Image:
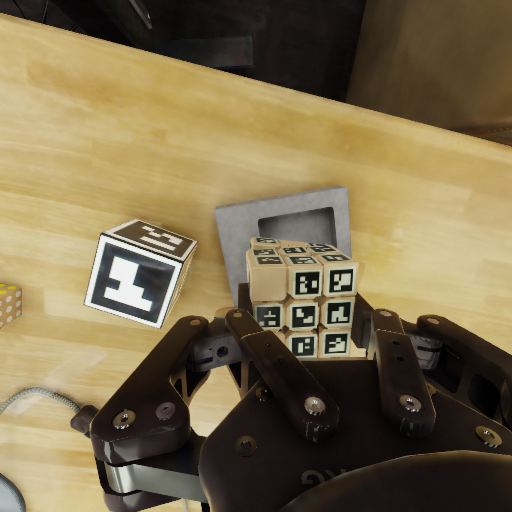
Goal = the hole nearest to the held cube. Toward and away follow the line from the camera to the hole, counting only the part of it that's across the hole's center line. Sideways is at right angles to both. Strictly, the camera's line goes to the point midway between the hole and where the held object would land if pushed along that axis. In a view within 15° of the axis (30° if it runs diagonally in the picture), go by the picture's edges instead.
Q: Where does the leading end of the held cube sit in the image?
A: (285, 277)

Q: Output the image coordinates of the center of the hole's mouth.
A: (299, 249)

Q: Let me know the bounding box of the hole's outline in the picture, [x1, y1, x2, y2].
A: [257, 205, 339, 288]

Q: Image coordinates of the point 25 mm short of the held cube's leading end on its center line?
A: (291, 291)

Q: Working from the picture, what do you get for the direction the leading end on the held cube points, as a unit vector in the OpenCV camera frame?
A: [-0.04, -0.29, 0.96]

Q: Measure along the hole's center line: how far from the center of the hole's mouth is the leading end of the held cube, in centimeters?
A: 2.57 cm

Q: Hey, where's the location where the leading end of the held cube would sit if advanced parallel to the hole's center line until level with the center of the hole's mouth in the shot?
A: (281, 265)

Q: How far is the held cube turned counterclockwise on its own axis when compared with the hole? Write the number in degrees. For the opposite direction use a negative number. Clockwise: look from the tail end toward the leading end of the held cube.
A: -15

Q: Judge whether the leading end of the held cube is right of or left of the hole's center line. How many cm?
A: Left, 1.97 cm

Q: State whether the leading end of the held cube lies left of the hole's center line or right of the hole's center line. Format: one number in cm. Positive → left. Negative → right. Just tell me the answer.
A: 1.97

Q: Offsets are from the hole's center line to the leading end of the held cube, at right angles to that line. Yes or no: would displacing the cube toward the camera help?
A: Yes
